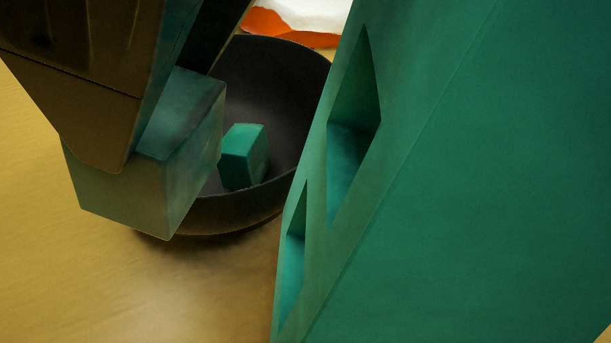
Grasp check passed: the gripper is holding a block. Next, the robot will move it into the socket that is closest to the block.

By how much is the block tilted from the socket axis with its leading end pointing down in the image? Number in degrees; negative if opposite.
6

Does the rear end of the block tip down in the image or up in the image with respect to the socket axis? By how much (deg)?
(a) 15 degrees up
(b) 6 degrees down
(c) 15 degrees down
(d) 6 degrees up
d

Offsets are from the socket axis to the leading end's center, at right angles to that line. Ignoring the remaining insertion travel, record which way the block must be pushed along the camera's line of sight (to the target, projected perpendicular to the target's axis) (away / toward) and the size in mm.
Toward, 13 mm

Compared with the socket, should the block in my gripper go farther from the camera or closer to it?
It should go closer to the camera.

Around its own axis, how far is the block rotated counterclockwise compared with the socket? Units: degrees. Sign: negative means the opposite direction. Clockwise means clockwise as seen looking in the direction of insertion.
1

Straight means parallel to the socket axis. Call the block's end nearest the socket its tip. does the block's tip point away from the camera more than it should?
no

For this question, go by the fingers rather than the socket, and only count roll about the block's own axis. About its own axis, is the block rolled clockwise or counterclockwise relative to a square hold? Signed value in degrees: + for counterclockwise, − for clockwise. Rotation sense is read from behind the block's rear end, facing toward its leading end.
-1
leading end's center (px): (203, 159)
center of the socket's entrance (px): (346, 122)
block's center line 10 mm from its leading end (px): (170, 149)
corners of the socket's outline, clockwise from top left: (366, 14), (382, 120), (325, 238), (326, 123)
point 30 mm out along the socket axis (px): (233, 98)
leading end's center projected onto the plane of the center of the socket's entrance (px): (323, 184)
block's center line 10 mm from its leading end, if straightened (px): (168, 152)
